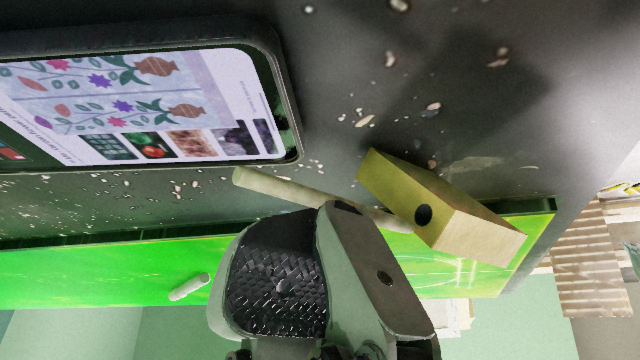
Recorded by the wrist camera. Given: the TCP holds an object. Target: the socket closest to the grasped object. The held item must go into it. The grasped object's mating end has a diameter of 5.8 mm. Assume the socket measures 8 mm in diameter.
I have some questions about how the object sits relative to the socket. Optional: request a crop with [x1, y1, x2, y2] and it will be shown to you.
[350, 180, 460, 290]
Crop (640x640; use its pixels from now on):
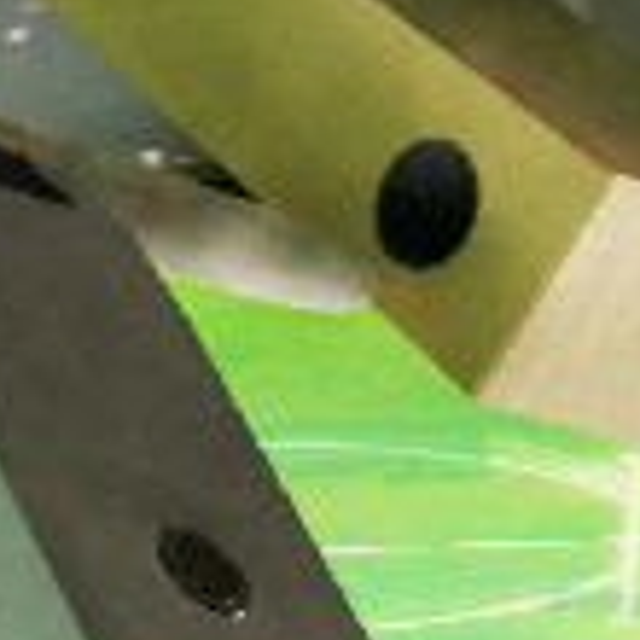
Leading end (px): (365, 284)
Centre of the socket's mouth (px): (426, 204)
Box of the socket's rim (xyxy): [378, 143, 476, 265]
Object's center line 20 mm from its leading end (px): (133, 214)
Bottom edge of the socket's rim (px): (407, 265)
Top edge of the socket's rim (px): (444, 143)
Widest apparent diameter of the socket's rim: 127 px
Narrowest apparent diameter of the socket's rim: 95 px
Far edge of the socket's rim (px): (381, 191)
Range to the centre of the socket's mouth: 15.4 cm
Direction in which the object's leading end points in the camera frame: [0.81, 0.28, 0.52]
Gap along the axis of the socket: 2 mm
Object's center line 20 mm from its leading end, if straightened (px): (134, 217)
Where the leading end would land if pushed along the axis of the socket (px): (381, 289)
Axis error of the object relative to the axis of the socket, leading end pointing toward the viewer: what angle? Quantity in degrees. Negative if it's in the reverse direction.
0.3
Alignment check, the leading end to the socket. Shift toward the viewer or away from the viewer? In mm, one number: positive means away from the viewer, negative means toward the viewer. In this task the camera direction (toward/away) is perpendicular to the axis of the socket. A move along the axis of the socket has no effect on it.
-2
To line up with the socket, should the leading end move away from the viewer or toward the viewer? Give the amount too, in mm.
Toward, 2 mm
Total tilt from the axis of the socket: 0.6 deg
